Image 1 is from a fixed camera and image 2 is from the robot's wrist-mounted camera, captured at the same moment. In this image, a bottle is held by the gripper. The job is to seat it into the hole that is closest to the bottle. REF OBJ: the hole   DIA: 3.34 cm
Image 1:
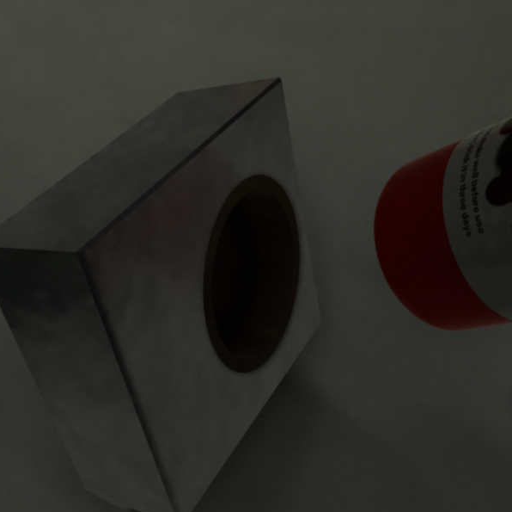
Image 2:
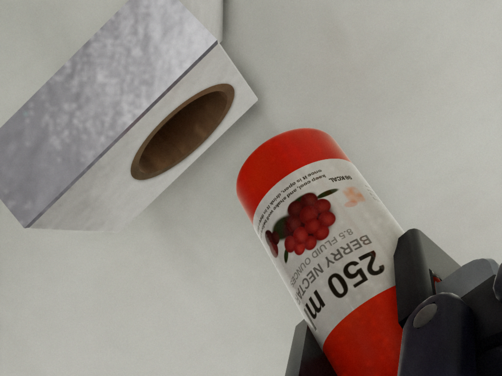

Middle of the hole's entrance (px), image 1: (256, 275)
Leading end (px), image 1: (426, 248)
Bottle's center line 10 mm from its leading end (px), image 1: (479, 233)
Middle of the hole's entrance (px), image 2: (184, 133)
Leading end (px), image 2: (282, 165)
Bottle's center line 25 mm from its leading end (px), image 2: (325, 230)
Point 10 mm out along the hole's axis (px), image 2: (206, 157)
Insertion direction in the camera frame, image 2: [-0.67, -0.72, 0.19]
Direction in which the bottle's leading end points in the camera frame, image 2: [-0.41, -0.70, 0.58]
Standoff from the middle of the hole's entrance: 27 mm
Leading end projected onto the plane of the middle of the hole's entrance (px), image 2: (220, 99)
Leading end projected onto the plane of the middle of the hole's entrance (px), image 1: (288, 243)

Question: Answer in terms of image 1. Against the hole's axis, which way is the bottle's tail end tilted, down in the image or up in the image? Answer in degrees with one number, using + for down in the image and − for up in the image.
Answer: -17

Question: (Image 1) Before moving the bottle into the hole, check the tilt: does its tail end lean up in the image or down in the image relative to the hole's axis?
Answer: Up

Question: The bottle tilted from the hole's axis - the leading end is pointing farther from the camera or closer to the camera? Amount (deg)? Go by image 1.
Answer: 22° farther

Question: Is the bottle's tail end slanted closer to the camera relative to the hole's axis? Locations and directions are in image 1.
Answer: Yes

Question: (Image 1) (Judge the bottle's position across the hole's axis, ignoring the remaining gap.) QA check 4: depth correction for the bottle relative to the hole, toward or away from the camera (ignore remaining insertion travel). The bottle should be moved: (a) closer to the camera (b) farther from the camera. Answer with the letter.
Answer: a

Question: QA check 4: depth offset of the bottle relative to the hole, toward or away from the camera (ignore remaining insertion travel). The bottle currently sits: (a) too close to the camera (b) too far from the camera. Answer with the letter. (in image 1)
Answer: b

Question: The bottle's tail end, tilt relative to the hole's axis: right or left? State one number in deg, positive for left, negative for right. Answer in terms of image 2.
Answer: 9

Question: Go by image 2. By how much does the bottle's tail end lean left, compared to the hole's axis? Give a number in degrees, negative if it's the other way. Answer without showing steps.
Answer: 9
